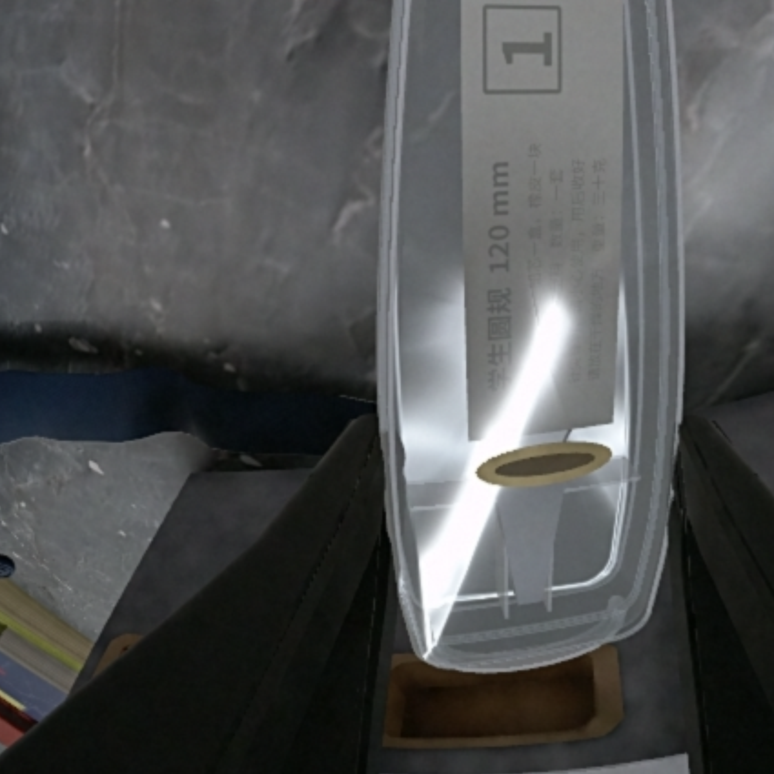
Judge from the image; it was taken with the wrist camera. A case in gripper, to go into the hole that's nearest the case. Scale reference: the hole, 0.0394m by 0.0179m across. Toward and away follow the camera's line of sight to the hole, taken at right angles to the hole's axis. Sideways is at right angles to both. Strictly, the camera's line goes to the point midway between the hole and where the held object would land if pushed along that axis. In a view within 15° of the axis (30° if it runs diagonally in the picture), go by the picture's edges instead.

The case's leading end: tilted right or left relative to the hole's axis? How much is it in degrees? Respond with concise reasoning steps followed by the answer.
Leading end at [527, 663]
50 mm back along its center line: [529, 444]
If it were straight, that would be at [449, 487]
The difference has a component of 95.1 px right
At about 7.04 px/mm, that's 95.1 / 7.04 = 13.5 mm
Its tail end leans asin(13.5 / 50) = 16° that way, so its leading end points left
Answer: Left, 16°

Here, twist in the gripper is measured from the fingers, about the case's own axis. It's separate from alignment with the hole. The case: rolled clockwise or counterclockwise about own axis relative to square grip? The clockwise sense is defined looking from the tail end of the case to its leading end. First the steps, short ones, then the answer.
Across its leading end, its midline runs from [472, 672] to [581, 653]
Square in the fingers, that would run from [471, 662] to [584, 662]
So it's rolled about 14° counterclockwise
Answer: Counterclockwise

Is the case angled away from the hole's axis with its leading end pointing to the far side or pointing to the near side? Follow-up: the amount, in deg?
Near side, 5°

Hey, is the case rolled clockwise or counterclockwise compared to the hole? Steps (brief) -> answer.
Across its leading end, its midline runs from [472, 672] to [581, 653]
Matched to the hole, that would run from [471, 661] to [584, 663]
So it's rolled about 15° counterclockwise
Answer: Counterclockwise

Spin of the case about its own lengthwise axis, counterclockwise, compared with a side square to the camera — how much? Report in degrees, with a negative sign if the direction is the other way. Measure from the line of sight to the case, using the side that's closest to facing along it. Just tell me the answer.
14
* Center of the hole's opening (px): [485, 696]
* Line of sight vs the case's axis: 40°
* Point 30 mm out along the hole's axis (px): [435, 612]
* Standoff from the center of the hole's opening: 2.7 mm
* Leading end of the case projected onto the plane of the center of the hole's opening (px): [530, 670]
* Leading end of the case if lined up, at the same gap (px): [481, 690]
